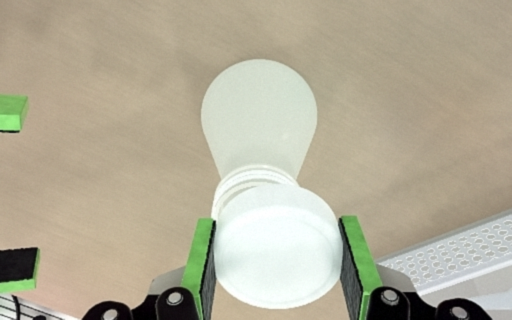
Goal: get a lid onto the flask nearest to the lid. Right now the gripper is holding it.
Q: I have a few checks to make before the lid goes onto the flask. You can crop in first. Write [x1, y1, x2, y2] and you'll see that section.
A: [140, 90, 370, 320]
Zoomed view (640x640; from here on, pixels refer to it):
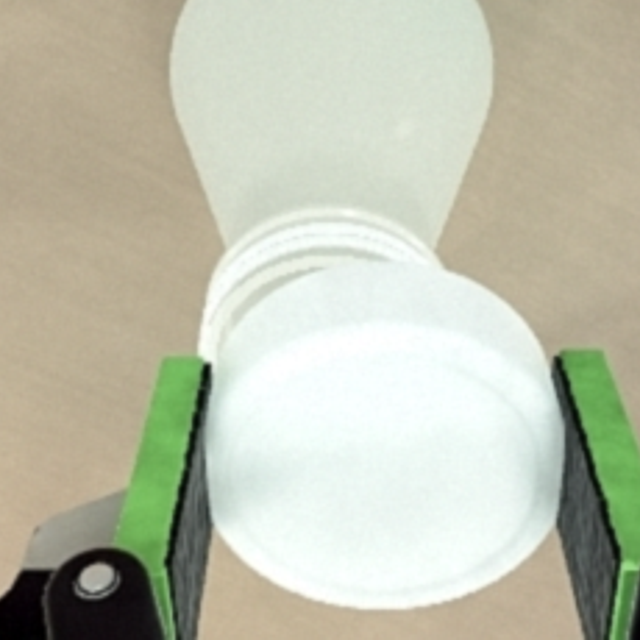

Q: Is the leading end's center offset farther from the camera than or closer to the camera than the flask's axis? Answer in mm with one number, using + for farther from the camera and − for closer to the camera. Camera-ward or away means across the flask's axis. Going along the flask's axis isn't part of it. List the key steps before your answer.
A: Leading end at (379, 402), flask at (331, 366)
Gap along the axis ≈ 18.6 mm
Pushed straight on, it lands at (375, 337)
Its miss has a component of 28.5 px closer to the camera
Scale that way ≈ 4.68 px/mm
Offset = 28.5 / 4.68 = 6.1 mm
Answer: -6.1

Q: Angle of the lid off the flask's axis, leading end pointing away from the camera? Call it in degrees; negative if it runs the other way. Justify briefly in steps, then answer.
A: If it were straight, the lid would be seen about 37° from end-on
It's seen about 39° from end-on
Its rear end leans 39 - 37 = 2° farther from the camera, so its leading end points closer to the camera
Answer: -2

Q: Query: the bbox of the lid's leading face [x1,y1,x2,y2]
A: [210, 257, 550, 526]

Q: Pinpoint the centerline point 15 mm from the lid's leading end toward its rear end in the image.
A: (383, 467)

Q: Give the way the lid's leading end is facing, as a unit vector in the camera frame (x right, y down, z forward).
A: [0.02, -0.46, 0.89]

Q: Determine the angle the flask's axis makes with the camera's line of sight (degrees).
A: 35 degrees

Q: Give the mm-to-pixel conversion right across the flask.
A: 5.6

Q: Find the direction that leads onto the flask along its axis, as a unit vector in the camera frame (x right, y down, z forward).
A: [0.01, -0.44, 0.90]

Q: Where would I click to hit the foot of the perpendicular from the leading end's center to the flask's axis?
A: (330, 433)

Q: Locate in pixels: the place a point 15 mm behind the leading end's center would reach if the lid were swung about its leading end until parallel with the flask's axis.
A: (384, 464)
